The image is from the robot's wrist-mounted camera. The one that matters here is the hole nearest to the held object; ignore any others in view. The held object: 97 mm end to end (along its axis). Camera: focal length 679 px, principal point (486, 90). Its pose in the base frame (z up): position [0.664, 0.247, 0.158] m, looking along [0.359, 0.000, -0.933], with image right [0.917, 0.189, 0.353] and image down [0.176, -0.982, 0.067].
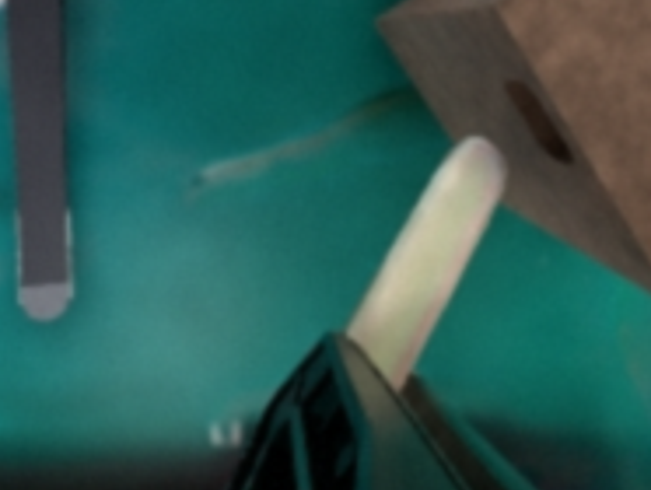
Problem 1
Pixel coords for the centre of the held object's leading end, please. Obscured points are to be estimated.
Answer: (488, 145)
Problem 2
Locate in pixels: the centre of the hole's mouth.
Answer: (538, 122)
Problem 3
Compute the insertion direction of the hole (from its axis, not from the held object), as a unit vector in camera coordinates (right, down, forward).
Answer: [0.78, -0.58, 0.25]
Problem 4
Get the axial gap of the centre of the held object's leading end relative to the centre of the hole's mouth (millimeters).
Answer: 7.3 mm
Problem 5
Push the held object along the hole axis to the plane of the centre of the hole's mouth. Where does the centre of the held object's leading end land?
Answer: (525, 117)
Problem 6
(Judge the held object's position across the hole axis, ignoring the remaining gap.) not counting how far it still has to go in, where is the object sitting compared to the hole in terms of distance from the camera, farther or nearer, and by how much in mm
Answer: farther, 3.7 mm
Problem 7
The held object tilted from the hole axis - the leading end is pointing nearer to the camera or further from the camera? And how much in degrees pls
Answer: further, 5 deg
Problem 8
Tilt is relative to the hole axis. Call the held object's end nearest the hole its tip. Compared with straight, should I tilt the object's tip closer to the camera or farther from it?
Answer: Closer to the camera.
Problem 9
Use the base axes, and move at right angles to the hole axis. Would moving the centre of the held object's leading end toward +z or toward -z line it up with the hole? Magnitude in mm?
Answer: +z, 4.1 mm
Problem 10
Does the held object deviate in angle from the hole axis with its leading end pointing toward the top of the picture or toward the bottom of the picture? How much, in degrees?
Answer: up, 22 deg
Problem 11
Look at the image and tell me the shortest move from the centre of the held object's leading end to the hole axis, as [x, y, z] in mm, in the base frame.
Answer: [0.3, -0.3, 4.1]
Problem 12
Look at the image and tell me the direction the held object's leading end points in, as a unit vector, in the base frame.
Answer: [0.41, 0.89, -0.20]
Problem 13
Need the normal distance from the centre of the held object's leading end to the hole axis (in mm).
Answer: 4.1 mm
